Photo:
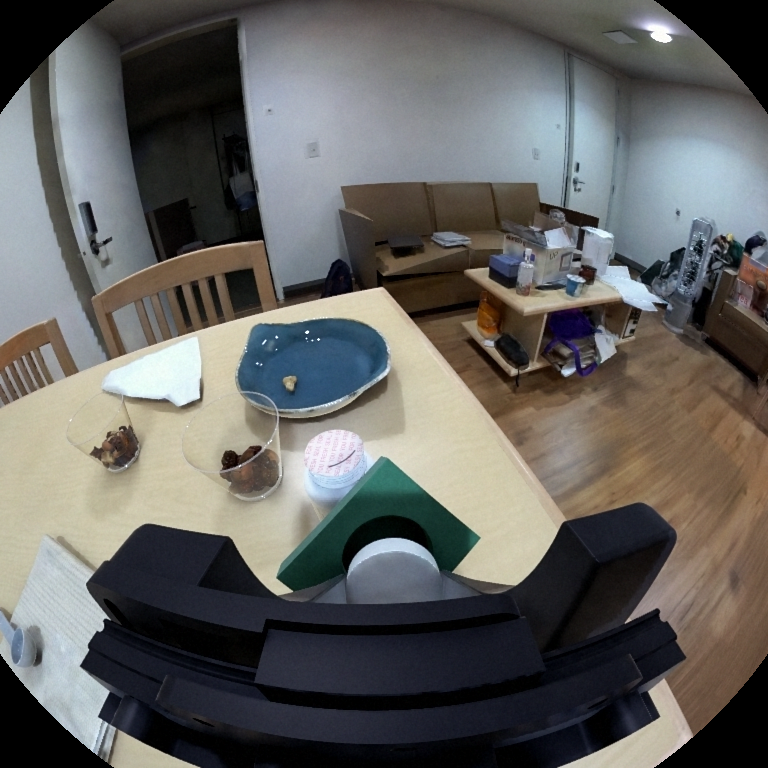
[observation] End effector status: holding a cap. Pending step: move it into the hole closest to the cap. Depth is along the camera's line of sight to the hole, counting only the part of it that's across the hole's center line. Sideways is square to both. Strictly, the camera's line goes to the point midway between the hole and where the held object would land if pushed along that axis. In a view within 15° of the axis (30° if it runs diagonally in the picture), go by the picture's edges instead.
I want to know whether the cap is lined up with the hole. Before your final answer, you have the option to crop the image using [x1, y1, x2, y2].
[310, 460, 510, 660]
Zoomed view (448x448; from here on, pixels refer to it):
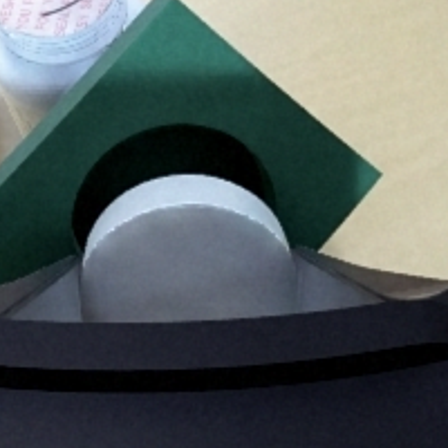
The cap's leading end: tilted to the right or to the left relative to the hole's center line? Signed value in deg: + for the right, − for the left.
10
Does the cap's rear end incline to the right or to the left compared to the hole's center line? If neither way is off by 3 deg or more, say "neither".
Left
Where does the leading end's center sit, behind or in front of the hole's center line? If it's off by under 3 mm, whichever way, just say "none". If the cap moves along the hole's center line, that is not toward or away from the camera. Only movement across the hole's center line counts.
Behind
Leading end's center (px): [186, 265]
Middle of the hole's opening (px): [176, 221]
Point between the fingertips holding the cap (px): [183, 269]
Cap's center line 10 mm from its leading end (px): [188, 285]
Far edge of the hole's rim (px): [218, 298]
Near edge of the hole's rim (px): [132, 134]
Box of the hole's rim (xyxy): [72, 124, 276, 309]
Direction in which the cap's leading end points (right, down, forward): [0.00, 0.14, 0.99]
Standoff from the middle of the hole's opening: 5 mm
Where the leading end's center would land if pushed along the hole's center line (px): [182, 256]
